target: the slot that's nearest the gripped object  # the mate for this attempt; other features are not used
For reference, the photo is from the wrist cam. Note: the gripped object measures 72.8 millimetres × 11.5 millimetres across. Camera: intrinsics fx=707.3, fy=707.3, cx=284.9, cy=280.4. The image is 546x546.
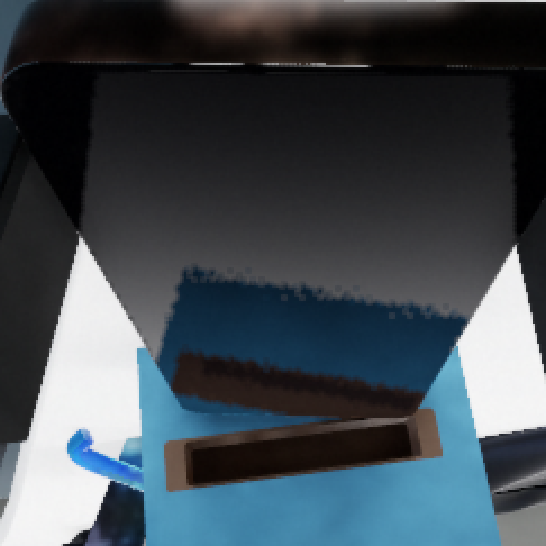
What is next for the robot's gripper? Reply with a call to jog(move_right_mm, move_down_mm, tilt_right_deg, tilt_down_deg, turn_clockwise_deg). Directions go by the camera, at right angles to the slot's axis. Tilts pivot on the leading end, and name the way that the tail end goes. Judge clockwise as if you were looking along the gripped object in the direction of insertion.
jog(1.5, 15.2, 0, 4, -9)

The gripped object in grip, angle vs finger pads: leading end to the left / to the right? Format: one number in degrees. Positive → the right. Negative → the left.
0
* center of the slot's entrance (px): (302, 448)
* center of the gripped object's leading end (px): (297, 398)
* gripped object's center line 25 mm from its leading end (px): (297, 375)
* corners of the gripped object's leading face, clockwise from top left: (195, 379), (401, 384), (403, 419), (192, 413)
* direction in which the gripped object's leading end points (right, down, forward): [0.02, 0.42, 0.91]
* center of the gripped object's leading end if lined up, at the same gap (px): (302, 447)
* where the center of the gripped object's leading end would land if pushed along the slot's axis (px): (297, 401)
